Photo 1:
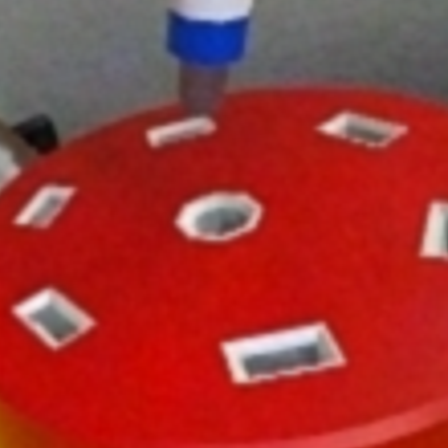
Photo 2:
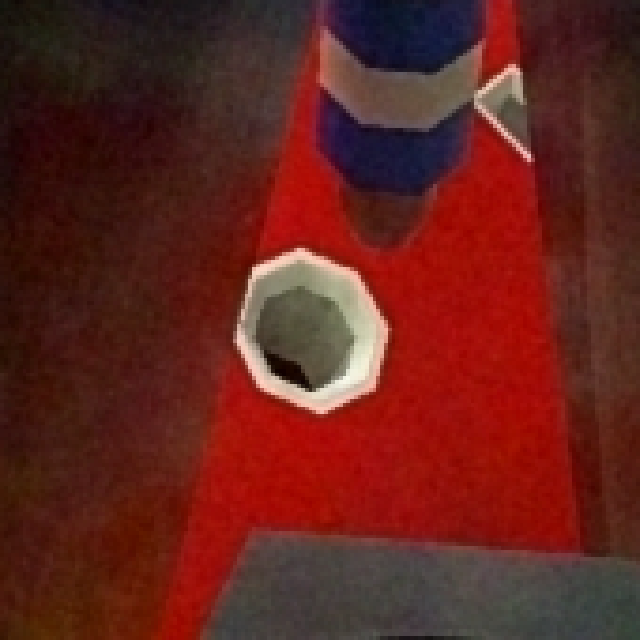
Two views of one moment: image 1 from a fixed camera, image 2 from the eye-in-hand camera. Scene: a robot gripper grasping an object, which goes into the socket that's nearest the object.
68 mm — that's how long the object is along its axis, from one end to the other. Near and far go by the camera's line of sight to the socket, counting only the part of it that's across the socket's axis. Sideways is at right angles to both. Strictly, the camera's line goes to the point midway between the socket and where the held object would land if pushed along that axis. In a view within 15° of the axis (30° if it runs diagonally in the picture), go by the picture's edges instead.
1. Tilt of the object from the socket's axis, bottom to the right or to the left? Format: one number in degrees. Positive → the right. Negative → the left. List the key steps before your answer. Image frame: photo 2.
Bottom at [383, 222]
20 mm back along its center line: [400, 53]
If it were straight, that would be at [470, 68]
The difference has a component of 67.8 px to the left
At about 13.19 px/mm, that's 67.8 / 13.19 = 5.1 mm
Its top leans asin(5.1 / 20) = 15° that way, so its bottom points to the right
Answer: 15
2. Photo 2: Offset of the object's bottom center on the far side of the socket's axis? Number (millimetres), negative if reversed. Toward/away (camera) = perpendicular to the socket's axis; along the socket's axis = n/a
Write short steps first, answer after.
Photo 2: bottom at [383, 222], socket at [310, 328]
Photo 1: bottom at [199, 110], socket at [218, 215]
Let g be the gap along the axis, d the offset away from photo 2's camera, and s the offset to the right in photo 2
s ≈ 1.0 mm
In photo 2 it looks 9.6 mm out along the axis: 0.58 g + 0.81 d = 9.6
In photo 1 it looks 18.1 mm out along the axis: 0.84 g - 0.44 d + 0.32 s = 18.1
Solving: g = 19.9 mm, d = -2.4 mm
Answer: -2.4
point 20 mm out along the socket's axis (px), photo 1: [196, 116]
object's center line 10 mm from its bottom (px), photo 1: [204, 57]
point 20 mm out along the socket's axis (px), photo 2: [385, 193]
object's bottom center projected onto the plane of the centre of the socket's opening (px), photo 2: [307, 357]
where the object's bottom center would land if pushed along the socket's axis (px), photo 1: [220, 207]
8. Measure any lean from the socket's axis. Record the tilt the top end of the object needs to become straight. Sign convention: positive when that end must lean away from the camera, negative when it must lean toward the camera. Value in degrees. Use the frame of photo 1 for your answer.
5°
